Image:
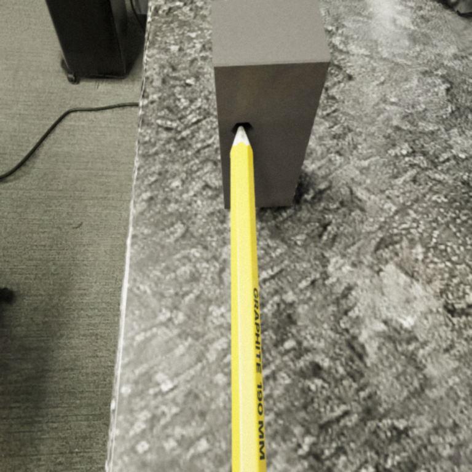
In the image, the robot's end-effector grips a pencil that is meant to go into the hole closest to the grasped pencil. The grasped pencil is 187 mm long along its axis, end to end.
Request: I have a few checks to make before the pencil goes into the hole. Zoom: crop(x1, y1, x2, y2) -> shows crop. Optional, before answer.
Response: crop(160, 70, 290, 200)
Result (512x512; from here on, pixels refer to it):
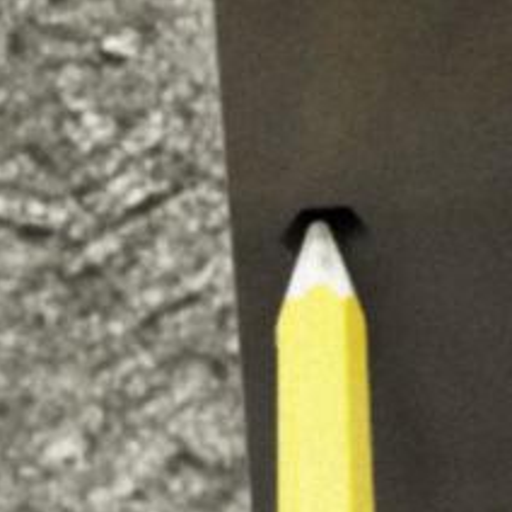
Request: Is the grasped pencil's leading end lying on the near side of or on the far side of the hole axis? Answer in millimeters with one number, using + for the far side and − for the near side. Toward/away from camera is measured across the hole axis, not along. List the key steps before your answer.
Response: Leading end at [318, 225], hole at [325, 236]
Gap along the axis ≈ 1.2 mm
Pushed straight in, it lands at [318, 216]
Its miss has a component of 21.2 px to the near side
Scale that way ≈ 7.55 px/mm
Offset = 21.2 / 7.55 = 2.8 mm
Final answer: -2.8
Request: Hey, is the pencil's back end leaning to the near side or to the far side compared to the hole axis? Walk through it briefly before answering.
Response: If it were straight, the pencil would be seen about 48° from end-on
It's seen about 45° from end-on
Its back end leans 48 - 45 = 3° to the near side, so its leading end points to the far side
Final answer: near side
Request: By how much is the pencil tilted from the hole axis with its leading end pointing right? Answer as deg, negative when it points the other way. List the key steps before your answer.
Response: Leading end at [318, 225]
20 mm back along its center line: [323, 403]
If it were straight, that would be at [332, 410]
The difference has a component of 8.8 px left
At about 11.84 px/mm, that's 8.8 / 11.84 = 0.7 mm
Its back end leans asin(0.7 / 20) = 2° that way, so its leading end points right
Final answer: 2
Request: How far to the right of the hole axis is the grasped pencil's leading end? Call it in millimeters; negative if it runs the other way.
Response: -0.6
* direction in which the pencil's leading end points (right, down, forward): [-0.01, -0.88, 0.47]
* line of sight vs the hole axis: 49°
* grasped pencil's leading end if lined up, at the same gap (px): [326, 246]
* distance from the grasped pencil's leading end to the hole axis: 2.9 mm
